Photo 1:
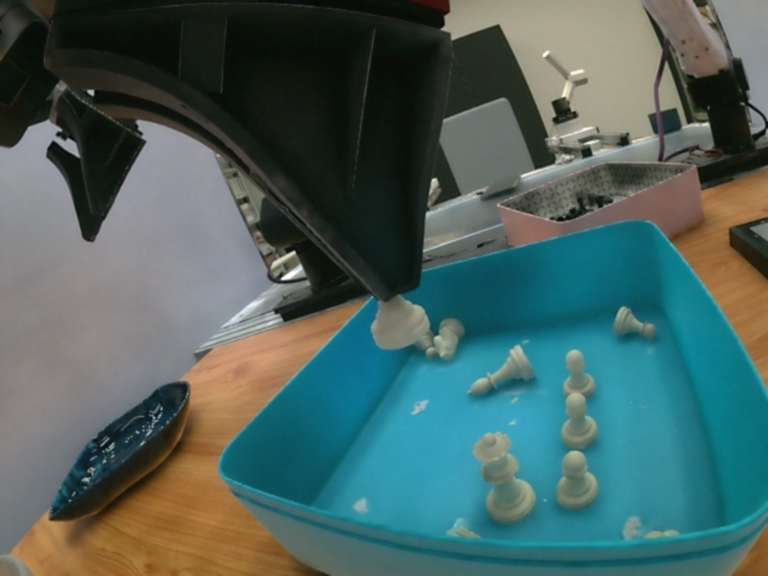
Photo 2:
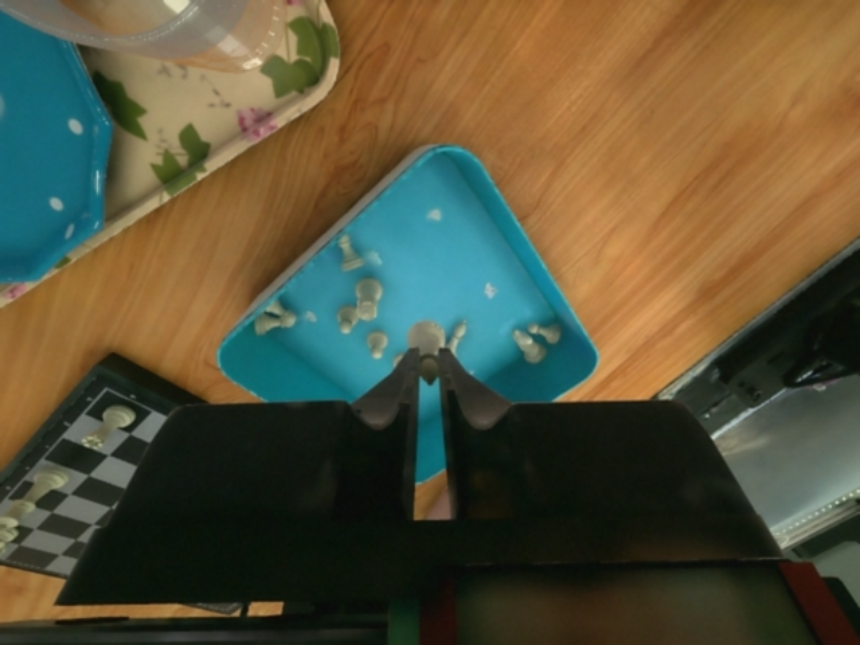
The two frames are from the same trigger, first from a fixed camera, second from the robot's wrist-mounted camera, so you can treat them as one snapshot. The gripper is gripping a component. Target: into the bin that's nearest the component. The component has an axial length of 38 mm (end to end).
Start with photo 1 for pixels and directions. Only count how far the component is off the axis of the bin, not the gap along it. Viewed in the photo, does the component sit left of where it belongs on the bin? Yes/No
Yes
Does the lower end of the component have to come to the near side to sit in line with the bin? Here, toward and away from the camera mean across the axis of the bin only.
no
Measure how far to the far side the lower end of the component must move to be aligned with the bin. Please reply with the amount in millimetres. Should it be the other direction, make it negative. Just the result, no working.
+14.8
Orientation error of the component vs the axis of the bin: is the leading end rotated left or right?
left
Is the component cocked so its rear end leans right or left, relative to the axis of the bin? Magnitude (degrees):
right, 3 deg
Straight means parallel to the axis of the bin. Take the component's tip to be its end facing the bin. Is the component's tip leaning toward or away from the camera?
It's leaning away from the camera.
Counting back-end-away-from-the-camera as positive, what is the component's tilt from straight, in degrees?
-3 degrees
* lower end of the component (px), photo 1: [402, 333]
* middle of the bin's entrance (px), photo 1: [480, 327]
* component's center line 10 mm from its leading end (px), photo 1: [393, 309]
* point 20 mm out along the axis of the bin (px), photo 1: [464, 283]
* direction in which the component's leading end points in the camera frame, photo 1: [0.35, 0.88, 0.33]
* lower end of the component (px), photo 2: [425, 336]
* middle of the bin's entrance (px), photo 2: [427, 364]
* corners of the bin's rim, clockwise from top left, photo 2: [205, 362], [457, 130], [605, 366], [410, 490]
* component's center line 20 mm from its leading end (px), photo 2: [428, 358]
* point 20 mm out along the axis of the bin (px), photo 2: [431, 385]
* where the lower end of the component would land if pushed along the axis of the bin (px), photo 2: [422, 320]
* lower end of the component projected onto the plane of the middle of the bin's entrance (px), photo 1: [420, 371]
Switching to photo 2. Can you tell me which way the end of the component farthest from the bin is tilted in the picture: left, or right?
Left
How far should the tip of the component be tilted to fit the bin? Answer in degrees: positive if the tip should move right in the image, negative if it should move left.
-4°
